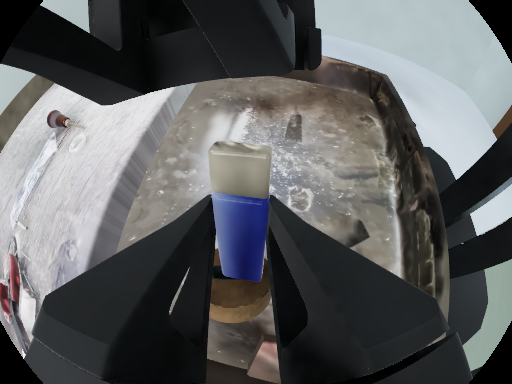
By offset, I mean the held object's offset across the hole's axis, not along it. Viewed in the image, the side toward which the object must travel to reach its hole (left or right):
Left
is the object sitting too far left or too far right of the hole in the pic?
too far right
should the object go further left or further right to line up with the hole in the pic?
further left
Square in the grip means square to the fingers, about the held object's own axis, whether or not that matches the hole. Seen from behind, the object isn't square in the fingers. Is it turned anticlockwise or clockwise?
clockwise
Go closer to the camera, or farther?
Farther.
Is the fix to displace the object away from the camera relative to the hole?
Yes
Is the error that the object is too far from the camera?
No
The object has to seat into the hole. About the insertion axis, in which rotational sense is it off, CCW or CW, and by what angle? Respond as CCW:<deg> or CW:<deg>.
CW:11
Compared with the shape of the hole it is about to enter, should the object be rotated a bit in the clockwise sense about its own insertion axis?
No
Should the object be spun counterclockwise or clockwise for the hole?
Counterclockwise
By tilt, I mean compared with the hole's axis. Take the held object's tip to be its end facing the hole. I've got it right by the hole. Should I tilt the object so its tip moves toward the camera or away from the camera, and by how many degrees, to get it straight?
Tip toward the camera, 10°
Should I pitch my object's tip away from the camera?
No.
